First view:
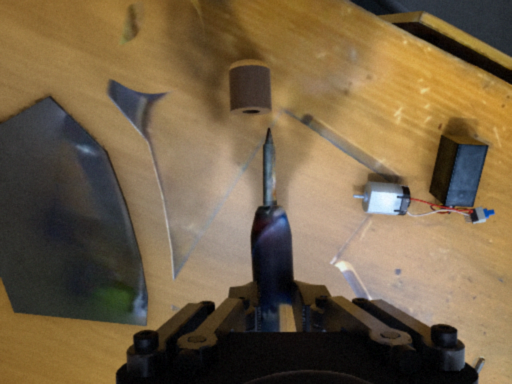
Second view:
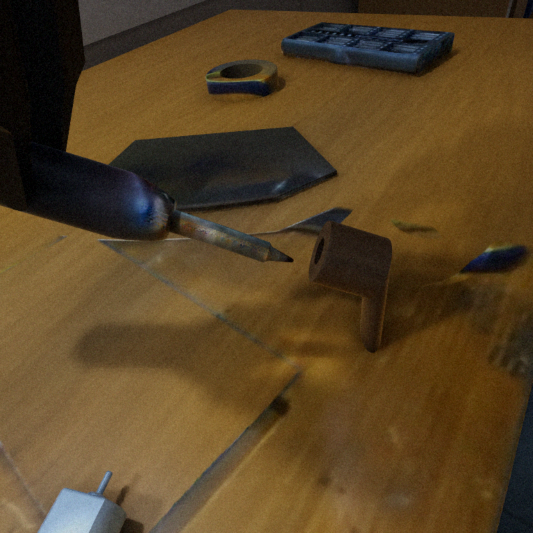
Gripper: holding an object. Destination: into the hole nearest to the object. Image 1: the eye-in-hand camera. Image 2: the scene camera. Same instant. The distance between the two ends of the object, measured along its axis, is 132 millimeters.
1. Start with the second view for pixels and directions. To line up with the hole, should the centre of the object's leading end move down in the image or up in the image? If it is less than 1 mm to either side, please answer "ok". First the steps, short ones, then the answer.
Leading end at (293, 260), hole at (319, 251)
Gap along the axis ≈ 8.6 mm
Pushed straight in, it lands at (318, 268)
Its miss has a component of 16.7 px down in the image
Scale that way ≈ 3.04 px/mm
Offset = 16.7 / 3.04 = 5.5 mm
Final answer: Up

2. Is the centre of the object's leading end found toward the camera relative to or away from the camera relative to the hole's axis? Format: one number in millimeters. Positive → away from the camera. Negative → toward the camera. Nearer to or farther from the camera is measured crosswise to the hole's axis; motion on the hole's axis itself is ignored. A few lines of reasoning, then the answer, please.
The second view: leading end at (293, 260), hole at (319, 251)
The first view: leading end at (268, 127), hole at (251, 111)
Let g be the gap along the axis, d the offset away from the second view's camera, and s the offset downward in the second view
s ≈ 5.5 mm
In the second view it looks 6.9 mm out along the axis: 0.98 g + 0.21 d = 6.9
In the first view it looks 8.9 mm across the axis (right is positive): -0.77 d + 0.64 s = 8.9
Solving: g = 8.5 mm, d = -7.0 mm
Final answer: -7.0
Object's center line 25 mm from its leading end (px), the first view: (270, 175)
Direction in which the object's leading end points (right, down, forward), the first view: [-0.04, -1.00, 0.03]
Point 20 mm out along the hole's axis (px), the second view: (262, 234)
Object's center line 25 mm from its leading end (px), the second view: (217, 238)
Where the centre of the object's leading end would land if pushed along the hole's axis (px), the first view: (268, 111)

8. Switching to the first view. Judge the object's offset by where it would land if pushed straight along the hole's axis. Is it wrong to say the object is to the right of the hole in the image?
No

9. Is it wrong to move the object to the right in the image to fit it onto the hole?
Yes
